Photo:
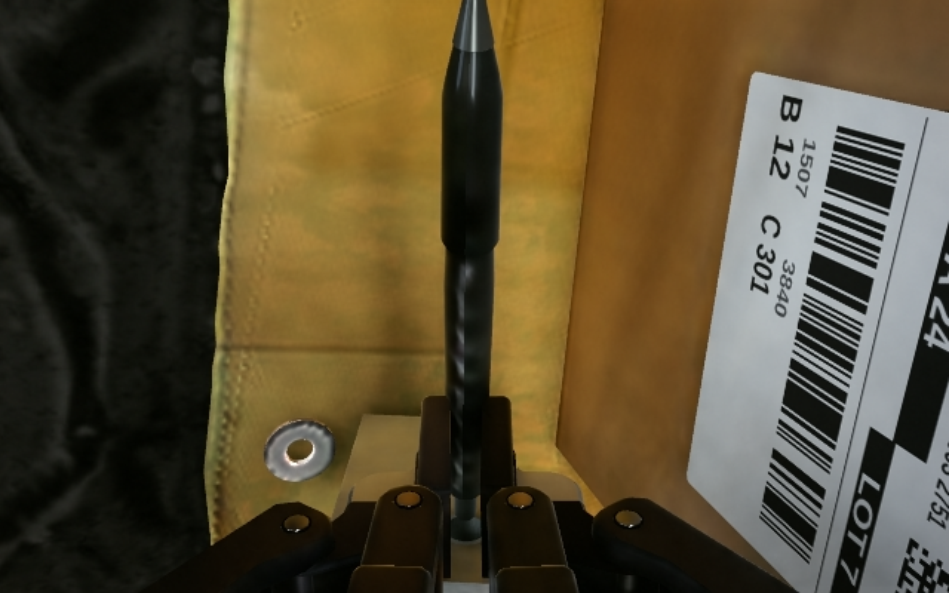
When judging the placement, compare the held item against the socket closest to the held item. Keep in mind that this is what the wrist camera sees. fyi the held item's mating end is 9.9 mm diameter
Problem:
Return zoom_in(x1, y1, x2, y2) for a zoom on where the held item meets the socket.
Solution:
zoom_in(350, 390, 550, 590)
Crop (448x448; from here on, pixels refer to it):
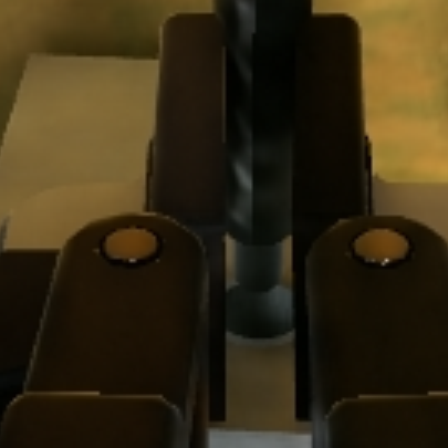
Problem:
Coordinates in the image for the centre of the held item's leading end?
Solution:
(258,270)
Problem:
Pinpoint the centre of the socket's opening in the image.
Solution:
(258,309)
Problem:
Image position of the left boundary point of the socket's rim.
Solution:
(213,308)
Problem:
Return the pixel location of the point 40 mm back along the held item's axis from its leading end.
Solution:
(262,61)
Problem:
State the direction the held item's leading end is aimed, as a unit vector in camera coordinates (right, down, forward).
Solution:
[-0.02, 0.72, 0.70]
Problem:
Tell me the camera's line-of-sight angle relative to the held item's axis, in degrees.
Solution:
31.6 deg
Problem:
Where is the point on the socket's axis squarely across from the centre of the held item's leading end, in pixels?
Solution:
(259,292)
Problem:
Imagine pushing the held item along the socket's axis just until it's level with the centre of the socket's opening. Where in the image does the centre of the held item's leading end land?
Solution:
(257,287)
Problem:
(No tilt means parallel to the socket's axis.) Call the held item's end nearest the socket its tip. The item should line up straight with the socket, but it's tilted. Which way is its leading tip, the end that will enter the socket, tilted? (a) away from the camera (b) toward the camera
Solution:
a
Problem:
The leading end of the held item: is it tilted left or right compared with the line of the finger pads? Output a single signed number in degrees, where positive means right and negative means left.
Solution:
-1.5
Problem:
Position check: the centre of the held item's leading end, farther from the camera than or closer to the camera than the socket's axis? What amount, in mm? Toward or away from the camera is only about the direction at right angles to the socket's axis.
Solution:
Farther, 4.2 mm
